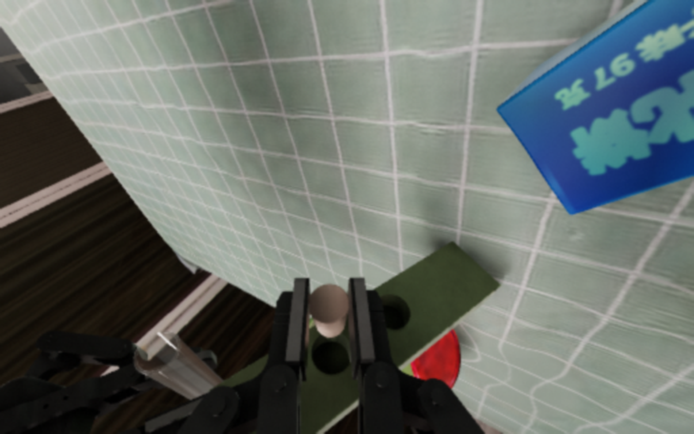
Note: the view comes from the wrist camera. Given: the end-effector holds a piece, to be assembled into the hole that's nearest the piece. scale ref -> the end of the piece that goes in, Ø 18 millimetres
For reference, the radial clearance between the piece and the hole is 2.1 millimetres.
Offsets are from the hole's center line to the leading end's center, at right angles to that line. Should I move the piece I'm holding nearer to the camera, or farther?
I should move it nearer.
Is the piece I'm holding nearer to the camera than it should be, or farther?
It's farther than it should be.
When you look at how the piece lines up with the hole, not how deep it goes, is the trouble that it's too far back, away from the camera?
Yes
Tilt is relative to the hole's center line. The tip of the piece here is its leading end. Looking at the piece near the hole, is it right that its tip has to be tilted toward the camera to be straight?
Yes
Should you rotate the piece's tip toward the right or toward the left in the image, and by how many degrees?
Toward the left, 3.9°
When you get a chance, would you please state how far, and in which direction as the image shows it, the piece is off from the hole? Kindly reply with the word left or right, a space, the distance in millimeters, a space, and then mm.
left 3 mm
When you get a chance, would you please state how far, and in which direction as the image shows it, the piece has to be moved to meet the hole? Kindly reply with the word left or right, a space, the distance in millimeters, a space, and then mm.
right 3 mm
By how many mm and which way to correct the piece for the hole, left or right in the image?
3 mm right
